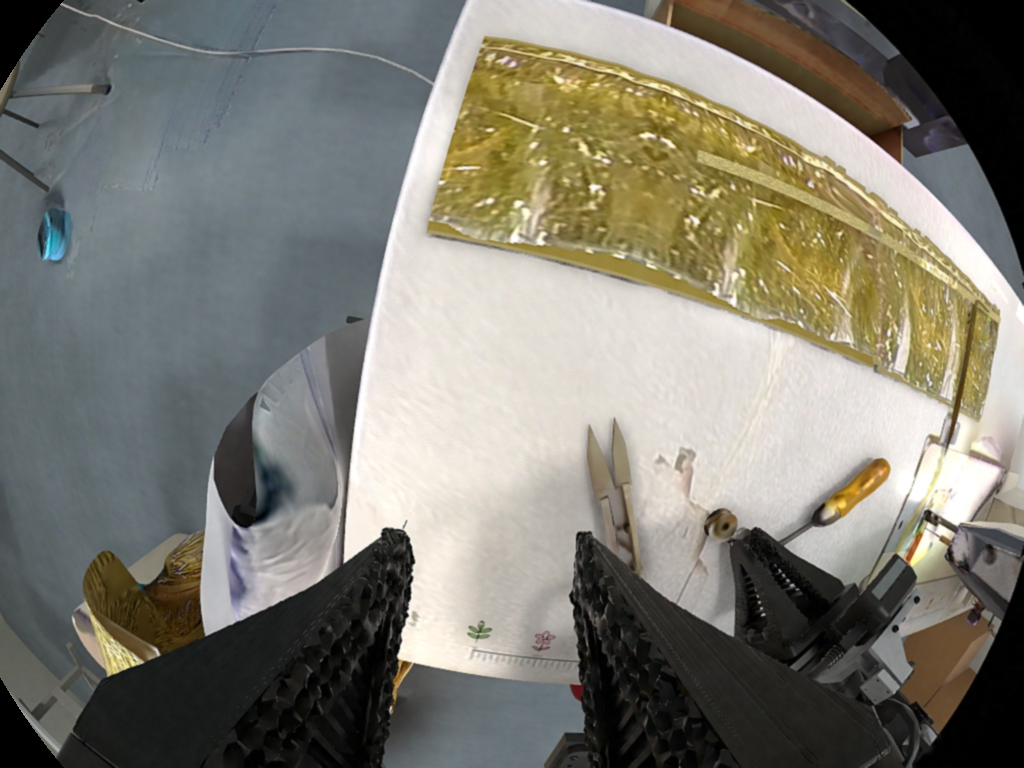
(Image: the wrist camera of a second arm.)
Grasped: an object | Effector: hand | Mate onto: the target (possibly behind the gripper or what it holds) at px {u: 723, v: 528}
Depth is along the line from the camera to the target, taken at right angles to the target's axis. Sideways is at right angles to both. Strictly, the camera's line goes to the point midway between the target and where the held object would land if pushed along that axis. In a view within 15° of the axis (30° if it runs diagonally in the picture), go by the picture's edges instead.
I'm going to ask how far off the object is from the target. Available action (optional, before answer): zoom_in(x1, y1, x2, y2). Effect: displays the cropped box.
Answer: zoom_in(680, 480, 780, 580)
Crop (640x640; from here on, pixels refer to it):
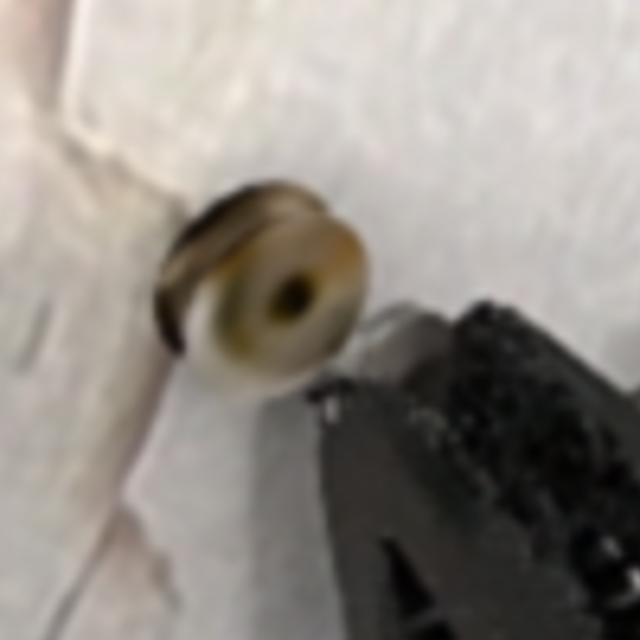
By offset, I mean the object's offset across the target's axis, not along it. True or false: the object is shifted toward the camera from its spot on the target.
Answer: False
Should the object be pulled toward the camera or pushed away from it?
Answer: pulled
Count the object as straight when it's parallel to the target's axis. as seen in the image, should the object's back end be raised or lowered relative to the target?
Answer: it should be lowered.
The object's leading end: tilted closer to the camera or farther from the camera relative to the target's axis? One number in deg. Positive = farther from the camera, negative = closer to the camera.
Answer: -6
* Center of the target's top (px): x=279, y=310
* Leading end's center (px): x=381, y=371
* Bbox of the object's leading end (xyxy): [326, 300, 434, 441]
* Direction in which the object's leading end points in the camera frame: [-0.24, -0.08, 0.97]
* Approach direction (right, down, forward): [-0.02, -0.18, 0.98]
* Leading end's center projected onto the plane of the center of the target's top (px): x=358, y=347
